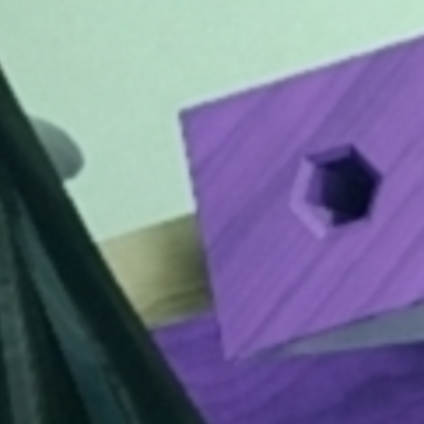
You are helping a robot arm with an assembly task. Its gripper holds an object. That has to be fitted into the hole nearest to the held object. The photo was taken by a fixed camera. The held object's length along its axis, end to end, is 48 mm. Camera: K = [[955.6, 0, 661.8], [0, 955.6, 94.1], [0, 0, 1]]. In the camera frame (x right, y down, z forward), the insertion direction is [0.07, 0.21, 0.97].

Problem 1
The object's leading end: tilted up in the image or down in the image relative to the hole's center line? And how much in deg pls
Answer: Unclear from this view: probably between 18.0° up and 22.0° down. A closer look or another angle would help.

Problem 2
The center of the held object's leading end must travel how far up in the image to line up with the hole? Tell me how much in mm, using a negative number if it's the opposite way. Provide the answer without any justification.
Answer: 2.6

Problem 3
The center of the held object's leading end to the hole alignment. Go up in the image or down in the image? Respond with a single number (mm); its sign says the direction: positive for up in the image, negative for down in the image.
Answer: 2.6

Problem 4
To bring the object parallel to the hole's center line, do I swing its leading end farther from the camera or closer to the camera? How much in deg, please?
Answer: Can't tell exactly from this view: probably between 14.0° closer and 26.0° farther. A closer look or another angle would help.

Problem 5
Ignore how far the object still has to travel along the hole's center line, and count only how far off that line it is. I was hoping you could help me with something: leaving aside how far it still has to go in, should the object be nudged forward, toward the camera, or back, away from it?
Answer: forward
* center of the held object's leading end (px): (70, 164)
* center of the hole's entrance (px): (335, 190)
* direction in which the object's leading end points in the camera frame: [0.11, 0.28, 0.95]
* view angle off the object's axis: 39.7°
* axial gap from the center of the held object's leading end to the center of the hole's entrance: 20.4 mm
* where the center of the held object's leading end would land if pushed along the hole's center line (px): (235, 199)
